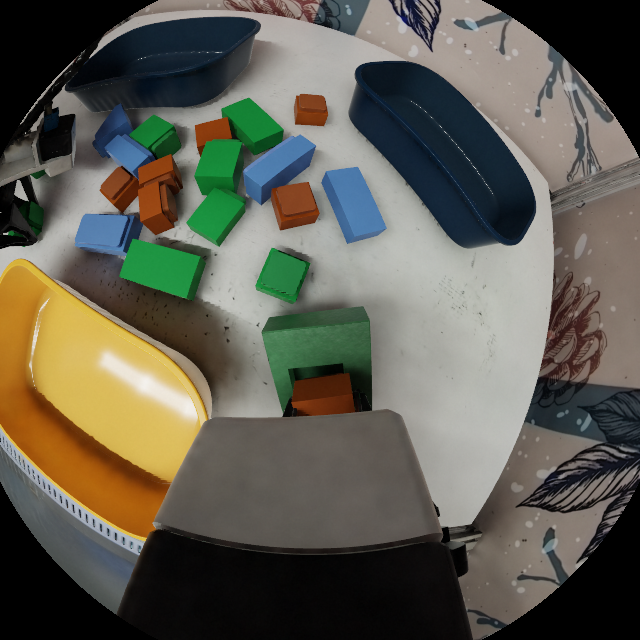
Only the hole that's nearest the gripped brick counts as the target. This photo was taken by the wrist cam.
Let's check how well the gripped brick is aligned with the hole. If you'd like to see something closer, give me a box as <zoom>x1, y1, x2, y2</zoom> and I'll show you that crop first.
<zoom>240, 310, 390, 460</zoom>
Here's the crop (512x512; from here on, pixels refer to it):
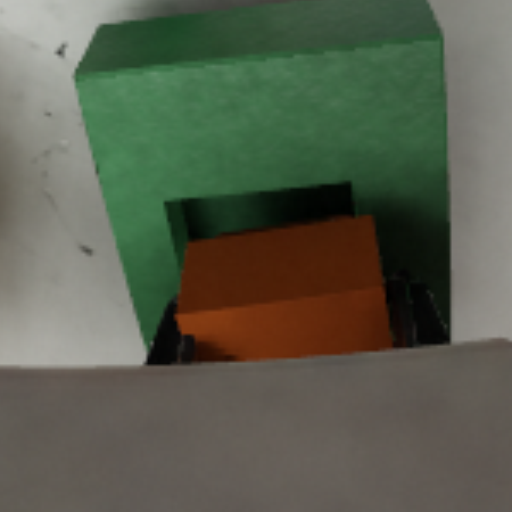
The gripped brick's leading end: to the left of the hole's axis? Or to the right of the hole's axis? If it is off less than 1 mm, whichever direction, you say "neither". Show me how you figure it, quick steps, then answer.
Leading end at [294, 280], hole at [270, 267]
Gap along the axis ≈ 3.6 mm
Pushed straight in, it lands at [294, 268]
Its miss has a component of 24.3 px to the right
Scale that way ≈ 5.4 px/mm
Offset = 24.3 / 5.4 = 4.5 mm
So: right
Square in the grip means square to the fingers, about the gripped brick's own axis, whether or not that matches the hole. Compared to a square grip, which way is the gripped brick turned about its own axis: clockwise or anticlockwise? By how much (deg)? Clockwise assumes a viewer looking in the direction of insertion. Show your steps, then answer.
Across its leading end, its midline runs from [223, 290] to [367, 269]
Square in the fingers, that would run from [222, 284] to [367, 274]
So it's rolled about 5° anticlockwise
So: anticlockwise, 5°
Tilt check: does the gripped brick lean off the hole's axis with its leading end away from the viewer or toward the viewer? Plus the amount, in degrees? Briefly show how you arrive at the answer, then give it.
If it were straight, the gripped brick would be seen about 39° from end-on
It's seen about 39° from end-on
Its tail end leans 39 - 39 = 0°
So: 0°
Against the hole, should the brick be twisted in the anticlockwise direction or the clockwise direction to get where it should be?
clockwise
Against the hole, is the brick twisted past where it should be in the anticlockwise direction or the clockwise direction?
anticlockwise
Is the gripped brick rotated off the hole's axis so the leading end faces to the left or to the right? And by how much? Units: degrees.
right, 1°
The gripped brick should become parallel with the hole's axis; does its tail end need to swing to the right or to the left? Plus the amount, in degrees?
right, 1°
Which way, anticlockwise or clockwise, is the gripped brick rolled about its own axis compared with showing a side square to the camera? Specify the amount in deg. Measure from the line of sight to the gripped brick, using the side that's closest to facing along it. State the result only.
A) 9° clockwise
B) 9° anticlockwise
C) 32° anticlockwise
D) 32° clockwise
B
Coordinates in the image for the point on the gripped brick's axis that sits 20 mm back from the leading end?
[295, 356]
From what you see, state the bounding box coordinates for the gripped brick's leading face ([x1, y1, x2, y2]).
[206, 210, 376, 341]
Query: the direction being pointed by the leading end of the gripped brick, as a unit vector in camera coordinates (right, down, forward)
[0.01, -0.39, 0.92]
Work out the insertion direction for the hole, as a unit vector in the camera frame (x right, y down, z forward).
[0.00, -0.38, 0.93]
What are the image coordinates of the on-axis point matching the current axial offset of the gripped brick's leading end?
[269, 279]
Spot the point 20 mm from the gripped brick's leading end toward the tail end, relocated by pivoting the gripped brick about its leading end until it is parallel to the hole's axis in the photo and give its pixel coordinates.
[297, 355]
